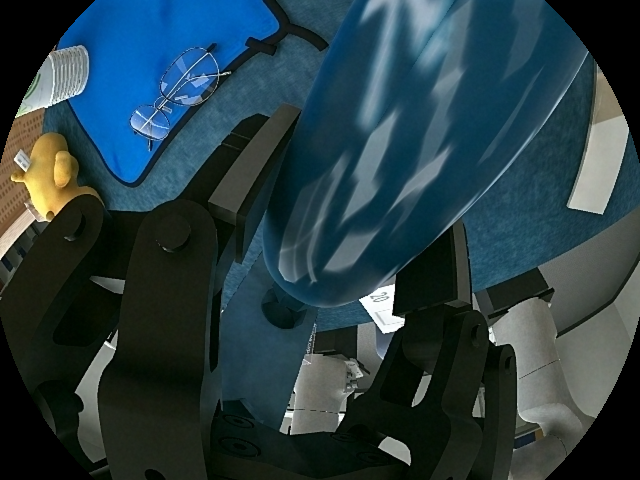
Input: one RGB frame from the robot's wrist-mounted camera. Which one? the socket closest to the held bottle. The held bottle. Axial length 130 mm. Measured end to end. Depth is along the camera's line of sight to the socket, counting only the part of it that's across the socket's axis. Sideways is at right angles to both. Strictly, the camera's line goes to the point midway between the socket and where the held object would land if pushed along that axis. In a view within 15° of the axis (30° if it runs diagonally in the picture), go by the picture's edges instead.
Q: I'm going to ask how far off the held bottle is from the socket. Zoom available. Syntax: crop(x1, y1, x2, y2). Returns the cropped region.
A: crop(180, 130, 470, 420)
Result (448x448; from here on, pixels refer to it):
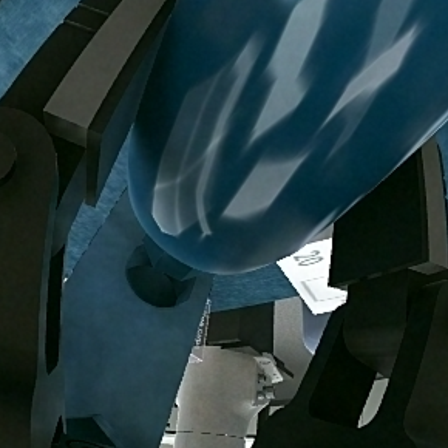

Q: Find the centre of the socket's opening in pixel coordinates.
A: (161, 273)

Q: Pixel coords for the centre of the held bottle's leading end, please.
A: (179, 245)

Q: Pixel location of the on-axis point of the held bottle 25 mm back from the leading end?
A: (211, 201)

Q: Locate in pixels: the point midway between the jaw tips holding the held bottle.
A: (281, 73)

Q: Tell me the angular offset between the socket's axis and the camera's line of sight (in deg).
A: 32

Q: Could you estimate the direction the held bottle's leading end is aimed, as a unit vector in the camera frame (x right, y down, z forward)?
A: [-0.37, 0.58, 0.72]

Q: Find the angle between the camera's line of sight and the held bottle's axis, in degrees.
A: 30

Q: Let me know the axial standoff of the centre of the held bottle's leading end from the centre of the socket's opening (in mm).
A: 12.2

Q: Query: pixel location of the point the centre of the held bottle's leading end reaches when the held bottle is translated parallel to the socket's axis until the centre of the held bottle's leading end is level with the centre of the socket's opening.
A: (165, 264)

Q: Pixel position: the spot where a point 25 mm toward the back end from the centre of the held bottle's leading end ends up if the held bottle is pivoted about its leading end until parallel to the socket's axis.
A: (217, 192)

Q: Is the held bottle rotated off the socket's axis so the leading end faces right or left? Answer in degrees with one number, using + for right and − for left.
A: 0

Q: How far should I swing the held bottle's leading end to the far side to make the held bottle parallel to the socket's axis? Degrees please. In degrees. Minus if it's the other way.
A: -8

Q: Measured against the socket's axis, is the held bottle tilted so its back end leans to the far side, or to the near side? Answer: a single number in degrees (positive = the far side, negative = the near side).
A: -8

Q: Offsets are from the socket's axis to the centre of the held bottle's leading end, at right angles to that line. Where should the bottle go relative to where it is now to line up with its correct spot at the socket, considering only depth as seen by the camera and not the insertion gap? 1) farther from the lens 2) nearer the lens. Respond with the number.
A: 2

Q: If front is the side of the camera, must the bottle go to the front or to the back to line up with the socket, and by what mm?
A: To the front, 3.5 mm.
